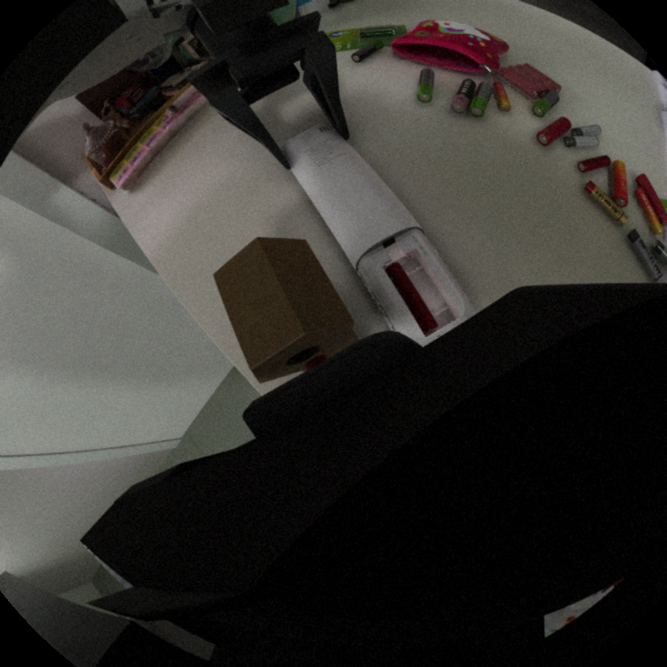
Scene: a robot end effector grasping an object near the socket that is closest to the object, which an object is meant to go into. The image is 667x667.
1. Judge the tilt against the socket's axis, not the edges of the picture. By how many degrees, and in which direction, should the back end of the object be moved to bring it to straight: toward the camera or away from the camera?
4°, away from the camera

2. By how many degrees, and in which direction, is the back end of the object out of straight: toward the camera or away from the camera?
4°, toward the camera

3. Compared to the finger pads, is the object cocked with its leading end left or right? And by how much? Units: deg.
Hard to tell from this view: somewhere between 32° left and 20° right. I'd look again from closer, or from another side.

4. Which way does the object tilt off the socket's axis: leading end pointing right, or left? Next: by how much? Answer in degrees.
0°

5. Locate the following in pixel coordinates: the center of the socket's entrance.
(303, 356)

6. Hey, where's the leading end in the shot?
(315, 360)

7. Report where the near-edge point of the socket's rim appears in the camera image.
(301, 351)

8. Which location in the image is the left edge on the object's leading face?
(303, 366)

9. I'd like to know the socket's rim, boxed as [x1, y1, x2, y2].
[286, 345, 320, 365]

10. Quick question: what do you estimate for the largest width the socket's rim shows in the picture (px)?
39 px

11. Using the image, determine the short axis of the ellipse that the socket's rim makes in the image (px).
10 px

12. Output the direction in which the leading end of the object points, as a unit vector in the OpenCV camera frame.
[-0.46, -0.82, 0.34]

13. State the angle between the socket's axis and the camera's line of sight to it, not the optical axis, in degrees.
75°

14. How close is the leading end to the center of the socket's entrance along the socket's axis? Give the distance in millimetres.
3 mm

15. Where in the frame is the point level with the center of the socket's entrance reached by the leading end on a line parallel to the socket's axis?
(311, 353)
